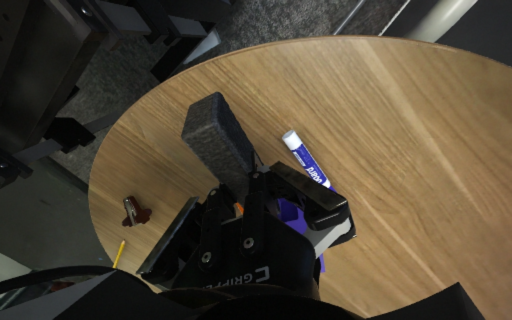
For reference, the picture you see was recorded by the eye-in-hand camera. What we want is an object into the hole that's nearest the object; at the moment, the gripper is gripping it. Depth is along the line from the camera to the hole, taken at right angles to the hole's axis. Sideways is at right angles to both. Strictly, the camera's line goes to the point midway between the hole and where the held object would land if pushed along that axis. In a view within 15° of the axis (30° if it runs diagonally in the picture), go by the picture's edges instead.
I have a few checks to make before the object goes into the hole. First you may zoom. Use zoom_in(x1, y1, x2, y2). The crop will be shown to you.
zoom_in(140, 40, 380, 280)
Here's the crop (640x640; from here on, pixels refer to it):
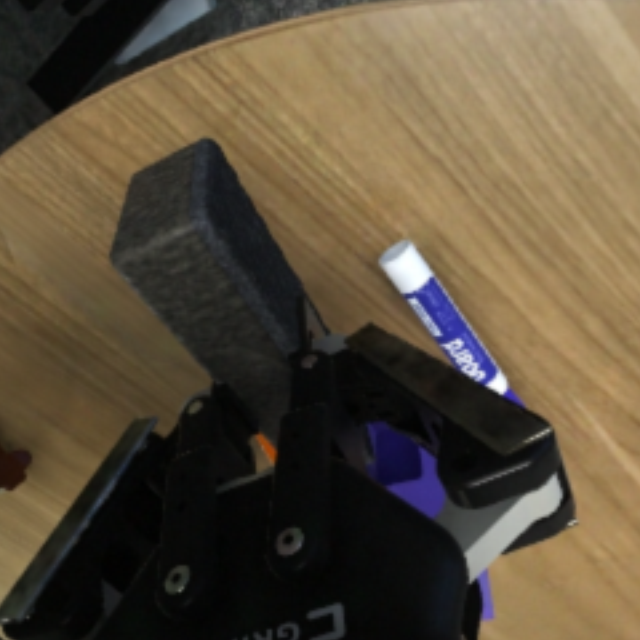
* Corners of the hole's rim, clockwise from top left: [349, 395], [411, 379], [423, 478], [351, 492]
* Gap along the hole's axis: 2.8 cm
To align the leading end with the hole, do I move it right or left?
Right
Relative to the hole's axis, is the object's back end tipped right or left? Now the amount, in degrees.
1° right
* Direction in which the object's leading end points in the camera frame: [0.41, 0.66, 0.63]
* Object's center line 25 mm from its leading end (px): [309, 393]
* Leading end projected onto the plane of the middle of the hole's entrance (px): [357, 457]
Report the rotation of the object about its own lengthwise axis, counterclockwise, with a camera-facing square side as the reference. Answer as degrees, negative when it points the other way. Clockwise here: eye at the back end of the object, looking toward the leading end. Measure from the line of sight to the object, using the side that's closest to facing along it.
-20
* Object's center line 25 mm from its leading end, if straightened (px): [308, 393]
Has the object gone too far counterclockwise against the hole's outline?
Yes
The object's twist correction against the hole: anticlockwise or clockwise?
The twist correction is clockwise.
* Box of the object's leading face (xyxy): [296, 372, 377, 488]
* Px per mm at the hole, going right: 2.2
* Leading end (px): [333, 426]
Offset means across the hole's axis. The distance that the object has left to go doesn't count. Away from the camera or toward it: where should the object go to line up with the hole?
Away from it
